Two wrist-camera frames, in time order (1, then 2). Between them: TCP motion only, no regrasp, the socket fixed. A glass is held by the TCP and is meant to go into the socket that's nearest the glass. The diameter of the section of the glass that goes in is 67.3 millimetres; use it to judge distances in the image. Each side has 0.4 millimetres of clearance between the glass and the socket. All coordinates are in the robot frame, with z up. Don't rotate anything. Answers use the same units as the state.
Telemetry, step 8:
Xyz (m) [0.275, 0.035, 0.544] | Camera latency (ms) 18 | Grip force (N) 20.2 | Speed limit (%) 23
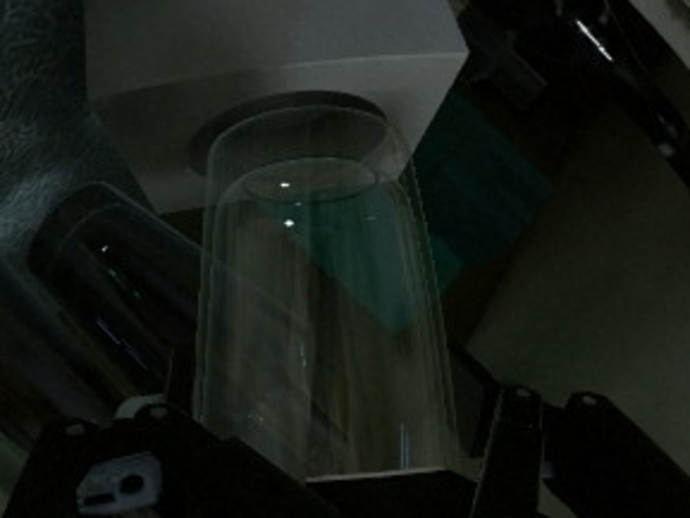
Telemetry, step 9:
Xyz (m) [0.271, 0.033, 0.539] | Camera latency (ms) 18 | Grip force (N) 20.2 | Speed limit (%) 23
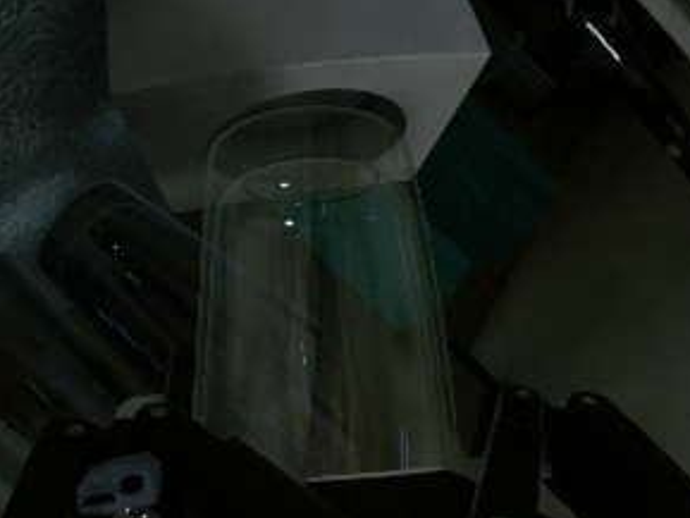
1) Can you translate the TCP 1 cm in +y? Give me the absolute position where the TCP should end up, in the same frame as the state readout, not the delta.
[0.271, 0.043, 0.539]
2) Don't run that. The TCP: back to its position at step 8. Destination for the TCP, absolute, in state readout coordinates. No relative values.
[0.275, 0.035, 0.544]
